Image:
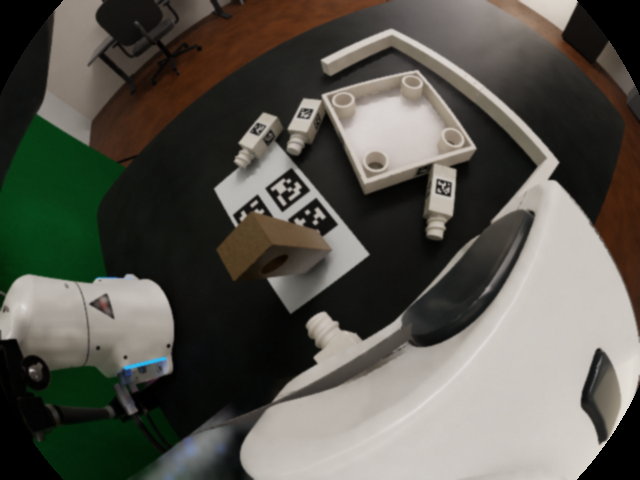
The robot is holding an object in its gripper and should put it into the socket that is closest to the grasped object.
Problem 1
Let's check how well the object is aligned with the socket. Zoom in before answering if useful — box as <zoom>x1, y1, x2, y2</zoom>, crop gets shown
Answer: <zoom>210, 230, 350, 370</zoom>
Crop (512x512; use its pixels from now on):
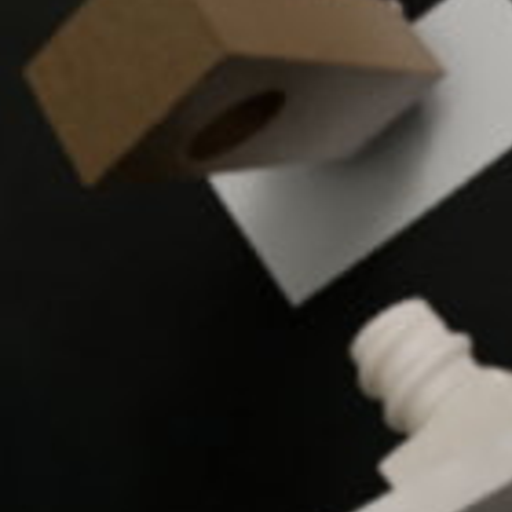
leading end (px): x=388, y=329
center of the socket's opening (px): x=236, y=126
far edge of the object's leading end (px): x=397, y=342
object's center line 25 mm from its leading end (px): x=458, y=418
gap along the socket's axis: 55.8 mm
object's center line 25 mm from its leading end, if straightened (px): x=457, y=422
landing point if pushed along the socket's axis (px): x=244, y=123
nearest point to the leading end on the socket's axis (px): x=380, y=334
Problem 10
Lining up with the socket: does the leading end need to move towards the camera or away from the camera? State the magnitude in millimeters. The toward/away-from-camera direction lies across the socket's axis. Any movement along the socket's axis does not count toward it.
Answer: Unclear from this view: somewhere between 11.0 mm towards and 1.0 mm away. A closer look or another angle would help.
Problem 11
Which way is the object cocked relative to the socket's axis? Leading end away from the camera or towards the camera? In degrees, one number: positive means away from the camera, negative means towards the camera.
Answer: 20
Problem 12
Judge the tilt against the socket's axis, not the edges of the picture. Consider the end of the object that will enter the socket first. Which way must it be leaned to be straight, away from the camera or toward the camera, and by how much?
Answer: Toward the camera, 20°
